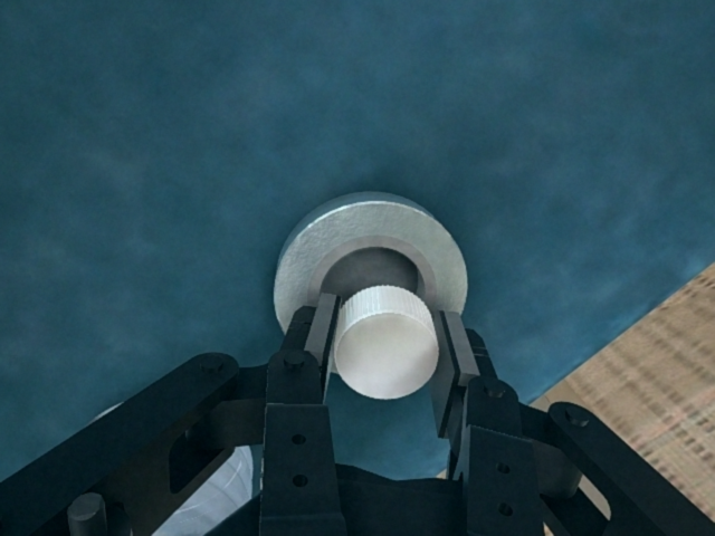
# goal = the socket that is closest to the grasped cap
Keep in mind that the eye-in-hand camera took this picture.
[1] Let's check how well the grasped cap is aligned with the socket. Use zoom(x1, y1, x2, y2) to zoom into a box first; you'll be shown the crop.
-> zoom(290, 130, 570, 410)
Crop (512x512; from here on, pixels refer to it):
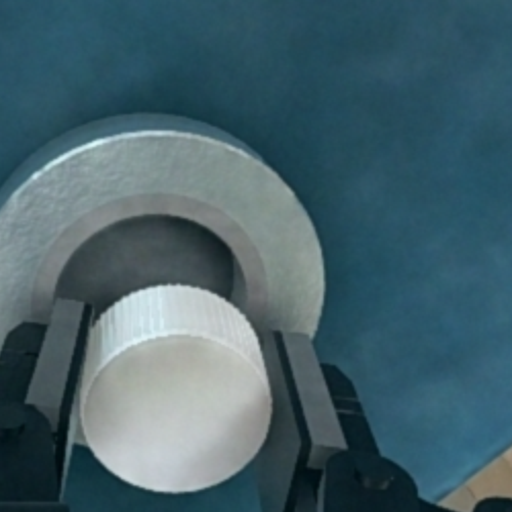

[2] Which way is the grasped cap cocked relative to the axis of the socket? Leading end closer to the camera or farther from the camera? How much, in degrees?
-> 2° farther

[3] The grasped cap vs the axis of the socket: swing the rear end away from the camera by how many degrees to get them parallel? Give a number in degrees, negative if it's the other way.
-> 2

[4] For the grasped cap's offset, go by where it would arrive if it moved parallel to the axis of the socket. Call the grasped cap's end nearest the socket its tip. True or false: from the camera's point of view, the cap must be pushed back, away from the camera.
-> False

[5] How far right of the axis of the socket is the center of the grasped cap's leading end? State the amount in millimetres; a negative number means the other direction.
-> 0.3

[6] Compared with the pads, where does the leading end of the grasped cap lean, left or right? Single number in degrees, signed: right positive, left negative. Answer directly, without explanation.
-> -3

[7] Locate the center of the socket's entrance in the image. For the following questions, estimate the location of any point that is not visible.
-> x=150, y=306

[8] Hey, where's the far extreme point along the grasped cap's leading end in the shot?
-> x=193, y=436

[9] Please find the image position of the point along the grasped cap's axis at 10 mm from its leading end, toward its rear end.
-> x=174, y=393

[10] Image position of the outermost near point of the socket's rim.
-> x=123, y=219

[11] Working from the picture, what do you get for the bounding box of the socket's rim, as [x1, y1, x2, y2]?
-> [52, 214, 247, 389]

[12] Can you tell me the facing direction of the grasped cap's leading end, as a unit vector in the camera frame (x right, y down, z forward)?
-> [0.00, -0.38, 0.93]

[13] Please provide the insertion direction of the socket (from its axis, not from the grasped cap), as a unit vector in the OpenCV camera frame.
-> [-0.11, -0.38, 0.92]

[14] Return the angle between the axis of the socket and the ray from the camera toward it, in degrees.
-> 27

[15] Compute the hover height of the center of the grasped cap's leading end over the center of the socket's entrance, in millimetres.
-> 6.0

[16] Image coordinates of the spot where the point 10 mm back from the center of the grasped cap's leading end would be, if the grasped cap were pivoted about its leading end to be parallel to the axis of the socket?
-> x=180, y=393

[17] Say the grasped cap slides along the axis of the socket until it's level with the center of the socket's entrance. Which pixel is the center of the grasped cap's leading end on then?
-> x=166, y=348

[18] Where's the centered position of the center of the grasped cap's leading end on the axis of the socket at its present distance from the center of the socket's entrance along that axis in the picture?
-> x=155, y=320
